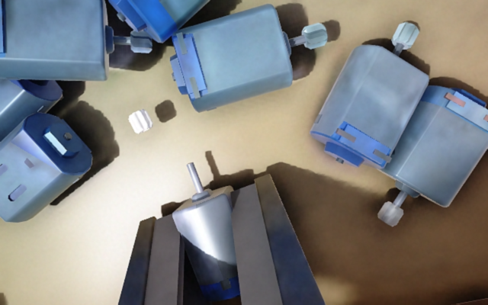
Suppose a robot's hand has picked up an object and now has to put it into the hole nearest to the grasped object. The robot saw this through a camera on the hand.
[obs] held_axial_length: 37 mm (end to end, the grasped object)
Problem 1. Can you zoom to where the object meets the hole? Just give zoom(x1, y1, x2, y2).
zoom(90, 50, 310, 270)
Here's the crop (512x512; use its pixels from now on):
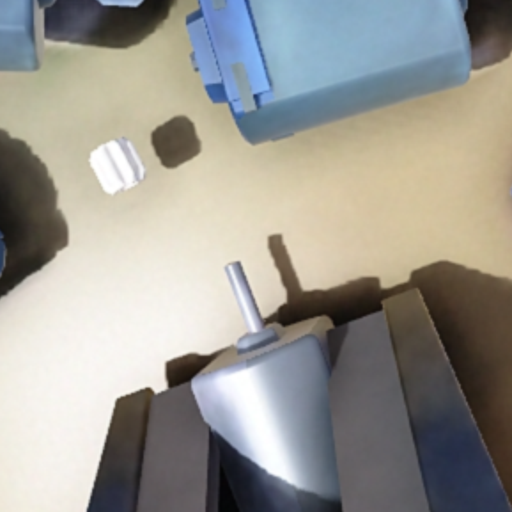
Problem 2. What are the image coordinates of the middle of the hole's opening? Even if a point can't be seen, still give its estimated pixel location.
[128, 186]
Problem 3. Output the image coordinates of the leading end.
[231, 262]
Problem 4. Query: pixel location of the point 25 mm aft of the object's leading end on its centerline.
[310, 469]
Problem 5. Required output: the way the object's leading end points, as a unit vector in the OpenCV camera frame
[-0.36, -0.93, -0.03]
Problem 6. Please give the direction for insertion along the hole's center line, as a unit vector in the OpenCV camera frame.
[-0.46, -0.89, -0.03]
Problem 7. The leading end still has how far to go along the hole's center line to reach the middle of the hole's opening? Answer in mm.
13 mm
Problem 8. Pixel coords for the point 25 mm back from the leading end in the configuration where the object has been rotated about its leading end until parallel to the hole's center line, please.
[333, 459]
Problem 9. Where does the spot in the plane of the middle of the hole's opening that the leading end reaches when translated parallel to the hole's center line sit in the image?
[179, 161]
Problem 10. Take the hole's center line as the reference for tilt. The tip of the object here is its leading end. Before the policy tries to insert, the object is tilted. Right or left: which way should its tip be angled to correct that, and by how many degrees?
Left, 6 degrees
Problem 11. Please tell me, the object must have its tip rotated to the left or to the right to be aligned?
To the left.
